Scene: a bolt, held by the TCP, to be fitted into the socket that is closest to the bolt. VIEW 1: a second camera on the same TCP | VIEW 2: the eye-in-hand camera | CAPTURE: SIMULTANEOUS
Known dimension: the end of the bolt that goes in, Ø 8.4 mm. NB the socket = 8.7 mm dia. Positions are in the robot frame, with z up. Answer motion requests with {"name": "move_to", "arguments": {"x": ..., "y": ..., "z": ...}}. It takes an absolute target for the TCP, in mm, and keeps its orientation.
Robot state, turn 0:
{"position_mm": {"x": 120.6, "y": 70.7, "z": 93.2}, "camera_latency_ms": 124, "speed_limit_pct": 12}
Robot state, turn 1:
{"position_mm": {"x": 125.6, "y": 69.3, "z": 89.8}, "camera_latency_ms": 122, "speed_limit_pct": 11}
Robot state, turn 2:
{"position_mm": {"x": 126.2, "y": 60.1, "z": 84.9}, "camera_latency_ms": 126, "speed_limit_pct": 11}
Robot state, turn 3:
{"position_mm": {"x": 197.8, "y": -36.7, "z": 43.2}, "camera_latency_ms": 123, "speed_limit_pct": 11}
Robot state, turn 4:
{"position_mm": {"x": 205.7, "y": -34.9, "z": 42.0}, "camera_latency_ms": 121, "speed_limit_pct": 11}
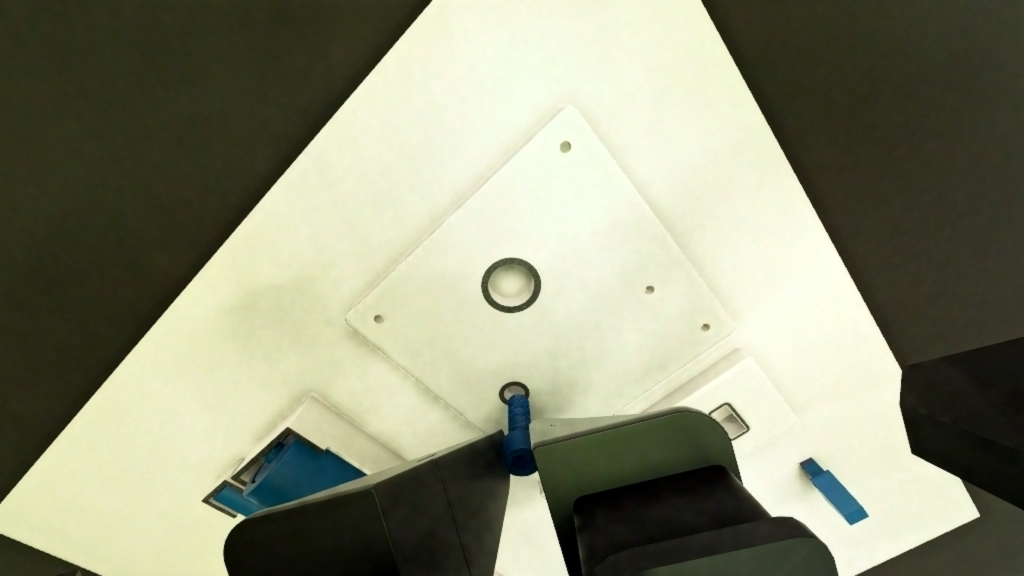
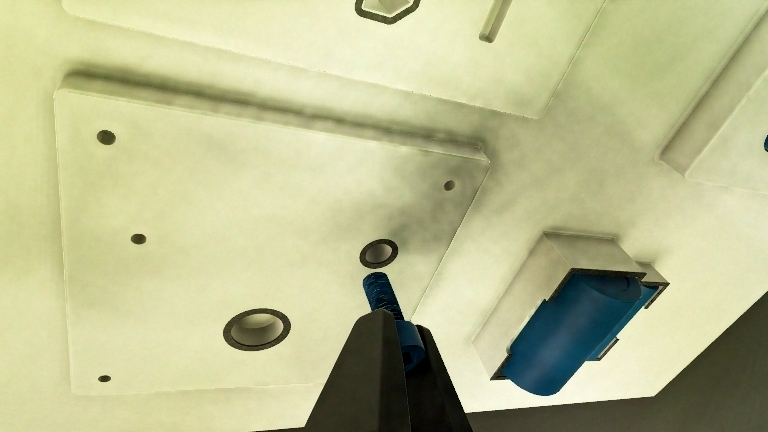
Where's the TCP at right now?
{"x": 205.7, "y": -34.9, "z": 42.0}
